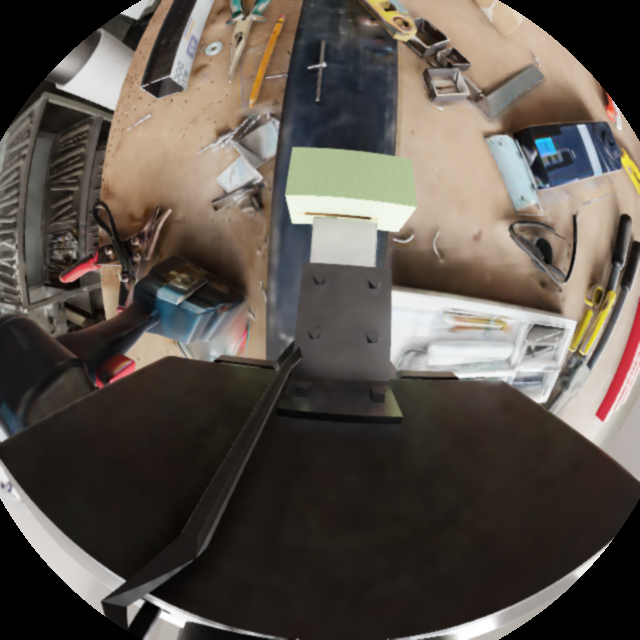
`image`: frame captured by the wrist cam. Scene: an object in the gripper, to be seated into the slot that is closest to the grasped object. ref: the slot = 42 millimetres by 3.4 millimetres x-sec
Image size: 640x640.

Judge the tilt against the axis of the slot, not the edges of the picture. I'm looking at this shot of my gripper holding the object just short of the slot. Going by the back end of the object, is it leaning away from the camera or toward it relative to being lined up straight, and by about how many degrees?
Away from the camera, 10°
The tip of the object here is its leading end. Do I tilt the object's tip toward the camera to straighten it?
No.
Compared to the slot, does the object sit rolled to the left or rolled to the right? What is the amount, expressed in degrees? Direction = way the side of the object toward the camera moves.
3 deg left
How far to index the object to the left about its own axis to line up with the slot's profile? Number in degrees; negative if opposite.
-3
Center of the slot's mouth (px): (338, 215)
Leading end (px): (345, 218)
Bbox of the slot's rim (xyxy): [304, 212, 371, 219]
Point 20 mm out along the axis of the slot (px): (336, 244)
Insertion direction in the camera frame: [0.07, -1.00, 0.06]
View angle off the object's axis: 73 deg
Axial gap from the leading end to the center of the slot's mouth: 1.1 mm
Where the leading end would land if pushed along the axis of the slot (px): (345, 217)
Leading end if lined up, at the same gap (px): (338, 216)
